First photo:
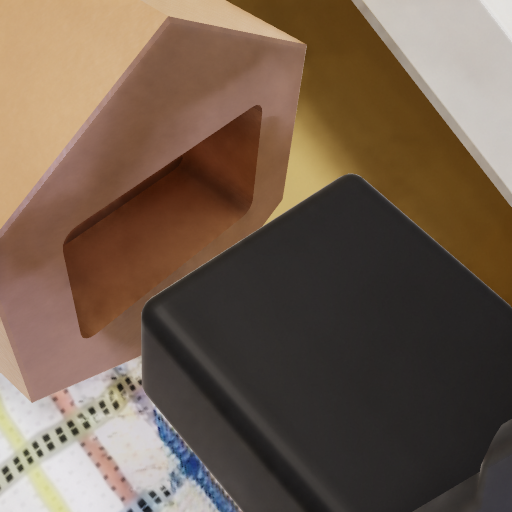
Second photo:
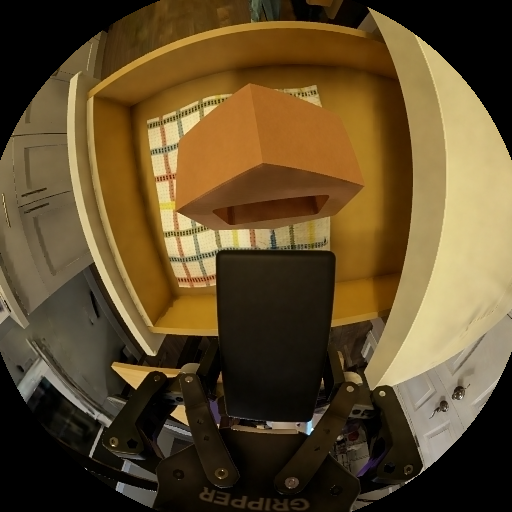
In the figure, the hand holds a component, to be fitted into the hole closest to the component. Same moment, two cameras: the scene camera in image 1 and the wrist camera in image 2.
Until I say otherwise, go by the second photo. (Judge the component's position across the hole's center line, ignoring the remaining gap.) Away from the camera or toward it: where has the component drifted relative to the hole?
Away from it
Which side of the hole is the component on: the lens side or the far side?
the far side
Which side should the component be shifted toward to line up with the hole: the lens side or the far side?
the lens side
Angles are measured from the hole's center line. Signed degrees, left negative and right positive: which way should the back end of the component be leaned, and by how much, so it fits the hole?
+7°
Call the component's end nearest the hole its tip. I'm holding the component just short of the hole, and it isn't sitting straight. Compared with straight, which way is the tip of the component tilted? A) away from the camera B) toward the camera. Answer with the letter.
B
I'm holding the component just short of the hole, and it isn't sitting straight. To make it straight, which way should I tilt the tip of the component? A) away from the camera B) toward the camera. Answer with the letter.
A
